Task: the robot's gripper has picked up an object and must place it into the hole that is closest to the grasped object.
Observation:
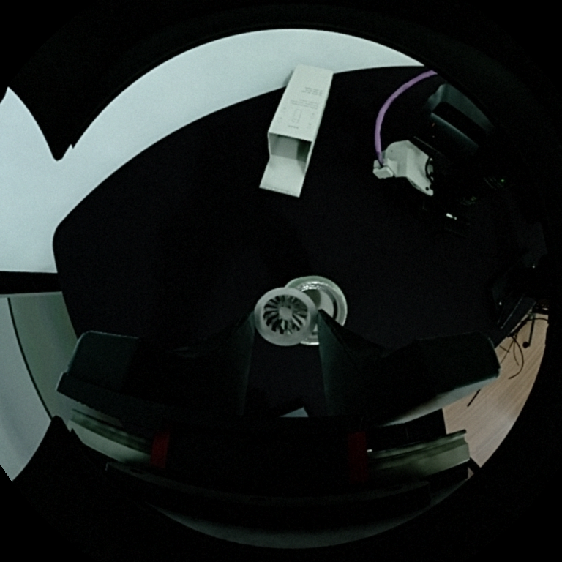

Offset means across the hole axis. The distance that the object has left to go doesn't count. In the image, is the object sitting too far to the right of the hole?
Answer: No
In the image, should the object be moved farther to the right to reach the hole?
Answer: Yes
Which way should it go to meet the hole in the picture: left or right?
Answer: Right
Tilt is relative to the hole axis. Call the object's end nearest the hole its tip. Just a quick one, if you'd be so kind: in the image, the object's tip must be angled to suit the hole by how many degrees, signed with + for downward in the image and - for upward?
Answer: +16°
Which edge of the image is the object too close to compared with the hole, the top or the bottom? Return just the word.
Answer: top
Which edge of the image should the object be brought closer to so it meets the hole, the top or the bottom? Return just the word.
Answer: bottom
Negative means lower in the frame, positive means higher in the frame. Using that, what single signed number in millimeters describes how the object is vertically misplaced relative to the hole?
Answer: +5.5 mm
